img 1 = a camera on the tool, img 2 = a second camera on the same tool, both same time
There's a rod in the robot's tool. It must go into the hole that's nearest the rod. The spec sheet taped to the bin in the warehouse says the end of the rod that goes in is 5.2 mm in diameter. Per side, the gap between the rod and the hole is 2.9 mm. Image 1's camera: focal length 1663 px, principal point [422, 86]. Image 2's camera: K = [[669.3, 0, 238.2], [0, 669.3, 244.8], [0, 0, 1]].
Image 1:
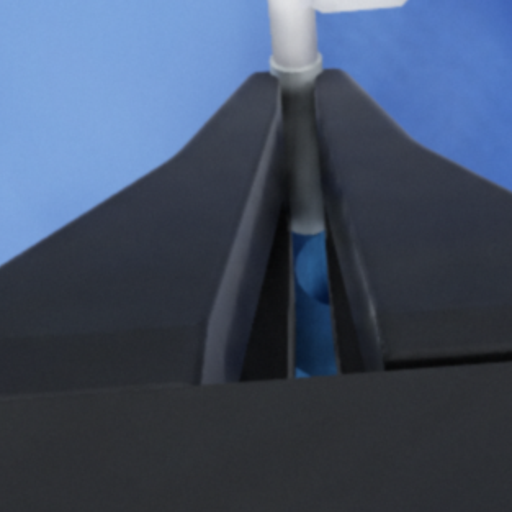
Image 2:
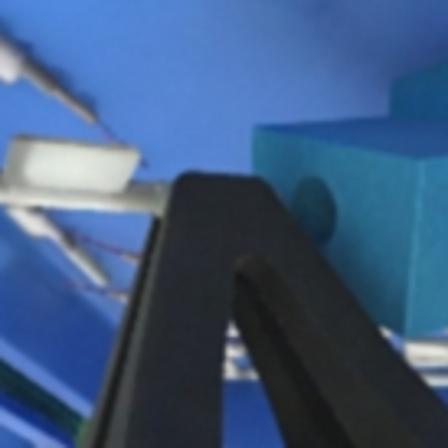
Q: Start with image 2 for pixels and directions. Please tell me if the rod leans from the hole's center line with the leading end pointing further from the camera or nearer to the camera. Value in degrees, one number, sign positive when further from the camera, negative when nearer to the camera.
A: -5
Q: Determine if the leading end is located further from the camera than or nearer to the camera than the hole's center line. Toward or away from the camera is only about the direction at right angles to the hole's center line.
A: further
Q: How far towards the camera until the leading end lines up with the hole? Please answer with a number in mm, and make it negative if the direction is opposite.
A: 4.8
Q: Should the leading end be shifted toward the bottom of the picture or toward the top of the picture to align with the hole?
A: down
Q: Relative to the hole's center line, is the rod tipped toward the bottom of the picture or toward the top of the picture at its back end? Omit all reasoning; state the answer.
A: up
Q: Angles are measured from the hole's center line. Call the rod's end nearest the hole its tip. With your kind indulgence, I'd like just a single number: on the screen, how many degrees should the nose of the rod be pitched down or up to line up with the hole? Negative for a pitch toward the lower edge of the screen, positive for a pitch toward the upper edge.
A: +12°
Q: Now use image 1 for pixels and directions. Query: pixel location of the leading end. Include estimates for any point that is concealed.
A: [308, 221]
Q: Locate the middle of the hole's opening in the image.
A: [347, 265]
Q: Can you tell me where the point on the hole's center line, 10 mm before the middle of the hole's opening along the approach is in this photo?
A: [344, 202]
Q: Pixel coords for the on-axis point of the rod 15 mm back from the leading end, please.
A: [299, 101]
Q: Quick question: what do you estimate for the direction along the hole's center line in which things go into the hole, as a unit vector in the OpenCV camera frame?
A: [0.00, 0.71, 0.70]
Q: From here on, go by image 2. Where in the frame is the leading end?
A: [274, 206]
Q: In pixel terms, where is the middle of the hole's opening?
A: [313, 211]
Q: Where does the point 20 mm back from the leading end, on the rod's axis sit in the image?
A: [153, 197]
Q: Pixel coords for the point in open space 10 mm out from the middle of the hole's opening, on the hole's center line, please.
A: [260, 219]
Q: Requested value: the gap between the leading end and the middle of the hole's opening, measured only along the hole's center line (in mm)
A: 3.6
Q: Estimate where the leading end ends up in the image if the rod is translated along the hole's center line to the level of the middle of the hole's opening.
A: [292, 204]
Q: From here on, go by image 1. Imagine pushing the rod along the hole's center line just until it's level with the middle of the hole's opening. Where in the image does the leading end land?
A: [310, 244]
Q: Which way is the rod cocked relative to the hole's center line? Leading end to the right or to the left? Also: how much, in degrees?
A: 0 degrees
